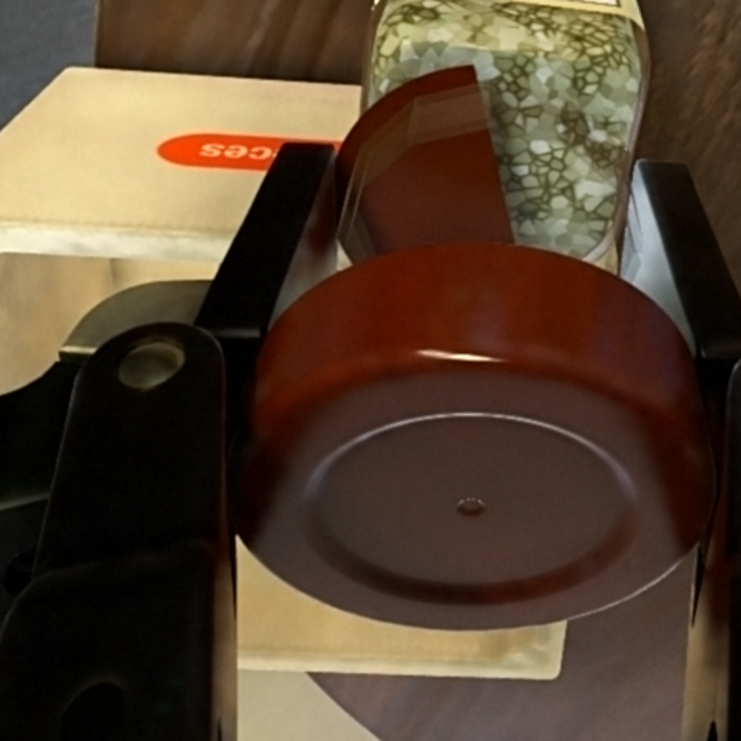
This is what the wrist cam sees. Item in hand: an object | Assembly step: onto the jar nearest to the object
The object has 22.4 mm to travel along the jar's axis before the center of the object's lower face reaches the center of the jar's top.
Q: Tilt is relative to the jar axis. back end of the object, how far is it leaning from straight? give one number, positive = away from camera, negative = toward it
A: +6.9°

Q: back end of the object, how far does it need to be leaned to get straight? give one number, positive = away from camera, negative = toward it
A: -6.9°

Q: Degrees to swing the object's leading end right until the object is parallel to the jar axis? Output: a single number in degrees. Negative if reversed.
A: 0.8

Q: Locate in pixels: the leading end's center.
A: (476, 396)

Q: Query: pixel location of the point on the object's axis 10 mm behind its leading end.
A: (472, 494)

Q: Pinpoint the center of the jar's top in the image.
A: (488, 252)

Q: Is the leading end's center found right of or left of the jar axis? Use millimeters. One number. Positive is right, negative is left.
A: 0

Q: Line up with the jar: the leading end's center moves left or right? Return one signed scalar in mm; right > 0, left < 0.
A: 0

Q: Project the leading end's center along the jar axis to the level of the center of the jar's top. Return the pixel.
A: (485, 250)

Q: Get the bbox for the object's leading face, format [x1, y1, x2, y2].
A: [254, 240, 696, 517]
